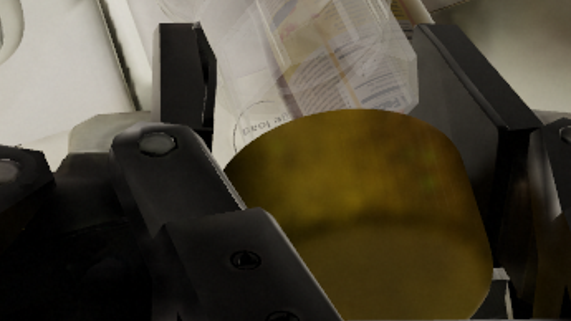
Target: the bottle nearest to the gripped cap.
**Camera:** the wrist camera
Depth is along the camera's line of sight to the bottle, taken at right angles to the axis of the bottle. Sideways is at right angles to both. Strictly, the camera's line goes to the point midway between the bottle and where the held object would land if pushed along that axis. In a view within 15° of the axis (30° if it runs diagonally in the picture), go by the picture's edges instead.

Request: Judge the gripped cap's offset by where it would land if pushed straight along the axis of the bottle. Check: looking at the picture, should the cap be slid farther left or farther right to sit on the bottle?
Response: Farther right

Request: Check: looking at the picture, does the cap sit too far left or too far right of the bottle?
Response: Too far left

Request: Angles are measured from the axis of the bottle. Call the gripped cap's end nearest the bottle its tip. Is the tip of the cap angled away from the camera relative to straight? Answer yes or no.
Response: yes

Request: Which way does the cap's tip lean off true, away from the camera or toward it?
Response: Away

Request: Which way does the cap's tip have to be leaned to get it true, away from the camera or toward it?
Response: Toward

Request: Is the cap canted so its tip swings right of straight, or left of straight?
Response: Right

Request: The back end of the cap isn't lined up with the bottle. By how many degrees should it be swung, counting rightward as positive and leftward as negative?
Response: +9°
